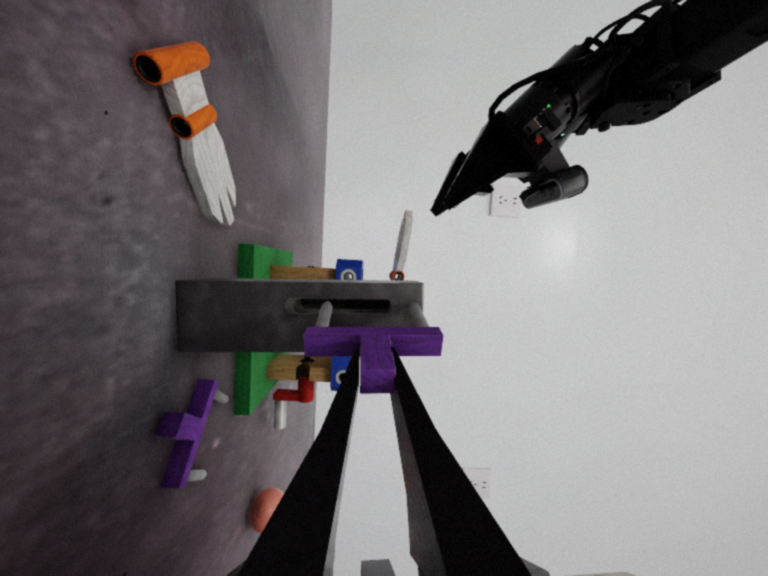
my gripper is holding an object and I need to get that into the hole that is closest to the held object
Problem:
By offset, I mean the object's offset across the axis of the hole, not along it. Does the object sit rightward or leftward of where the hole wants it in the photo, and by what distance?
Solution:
Rightward, 19.1 mm

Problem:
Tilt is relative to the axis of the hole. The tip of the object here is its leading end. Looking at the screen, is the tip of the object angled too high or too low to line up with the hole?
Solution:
Too high

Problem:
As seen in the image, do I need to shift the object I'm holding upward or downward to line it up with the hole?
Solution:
downward

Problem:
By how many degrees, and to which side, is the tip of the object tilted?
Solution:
2° to the left

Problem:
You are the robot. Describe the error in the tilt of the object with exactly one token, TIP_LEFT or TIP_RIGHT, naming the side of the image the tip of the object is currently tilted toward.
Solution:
TIP_LEFT
